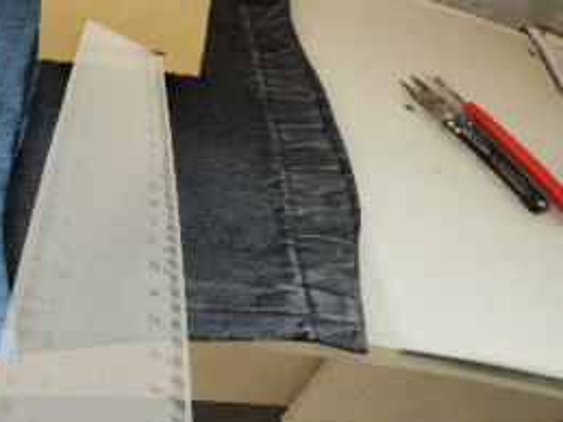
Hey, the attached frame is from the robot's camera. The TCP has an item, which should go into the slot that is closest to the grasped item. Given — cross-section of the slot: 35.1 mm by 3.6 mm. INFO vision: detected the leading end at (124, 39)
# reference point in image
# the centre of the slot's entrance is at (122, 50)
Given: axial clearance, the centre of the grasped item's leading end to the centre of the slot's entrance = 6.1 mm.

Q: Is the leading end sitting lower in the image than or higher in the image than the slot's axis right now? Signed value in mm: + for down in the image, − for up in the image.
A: -6.1
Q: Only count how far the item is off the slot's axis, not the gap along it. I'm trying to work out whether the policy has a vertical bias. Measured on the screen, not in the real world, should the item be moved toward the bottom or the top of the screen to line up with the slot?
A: Bottom
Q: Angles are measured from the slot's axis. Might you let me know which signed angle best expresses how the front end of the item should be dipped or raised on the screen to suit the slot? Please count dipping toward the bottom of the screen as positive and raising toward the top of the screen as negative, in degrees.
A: +5°
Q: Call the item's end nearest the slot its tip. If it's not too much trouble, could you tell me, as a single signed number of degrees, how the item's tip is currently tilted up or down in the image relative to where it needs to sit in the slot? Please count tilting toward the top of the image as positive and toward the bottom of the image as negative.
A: +5°
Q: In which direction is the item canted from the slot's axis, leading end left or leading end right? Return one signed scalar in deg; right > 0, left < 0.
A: 2
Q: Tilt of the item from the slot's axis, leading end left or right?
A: right
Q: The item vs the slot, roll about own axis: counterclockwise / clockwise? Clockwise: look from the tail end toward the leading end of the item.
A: clockwise
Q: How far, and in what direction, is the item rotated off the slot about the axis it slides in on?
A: 23 degrees clockwise
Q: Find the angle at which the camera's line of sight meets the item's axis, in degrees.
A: 13 deg
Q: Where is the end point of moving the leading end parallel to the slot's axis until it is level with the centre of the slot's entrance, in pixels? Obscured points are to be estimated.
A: (123, 37)
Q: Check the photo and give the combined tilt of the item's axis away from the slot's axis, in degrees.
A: 6 deg
